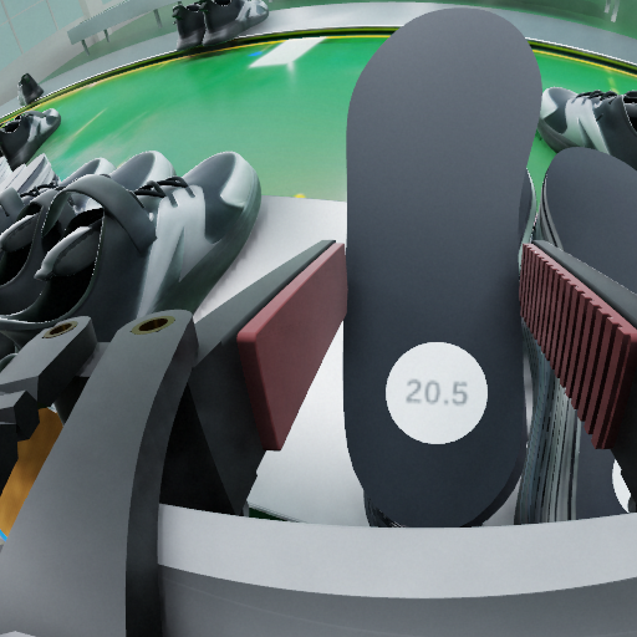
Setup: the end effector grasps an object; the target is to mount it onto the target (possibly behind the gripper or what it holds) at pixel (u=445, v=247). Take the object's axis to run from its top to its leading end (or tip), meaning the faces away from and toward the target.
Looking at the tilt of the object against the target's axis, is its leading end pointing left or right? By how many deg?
left, 1°
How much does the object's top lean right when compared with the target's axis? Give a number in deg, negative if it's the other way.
1
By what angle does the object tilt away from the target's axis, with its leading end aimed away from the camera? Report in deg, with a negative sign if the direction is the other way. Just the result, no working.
19
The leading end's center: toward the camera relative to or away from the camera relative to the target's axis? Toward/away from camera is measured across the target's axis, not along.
toward
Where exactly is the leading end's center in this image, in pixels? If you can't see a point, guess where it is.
[432, 180]
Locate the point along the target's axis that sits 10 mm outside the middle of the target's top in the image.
[446, 231]
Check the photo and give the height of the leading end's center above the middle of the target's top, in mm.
39.7 mm
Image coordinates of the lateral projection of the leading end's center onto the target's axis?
[449, 172]
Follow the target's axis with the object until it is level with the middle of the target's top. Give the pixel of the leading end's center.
[431, 256]
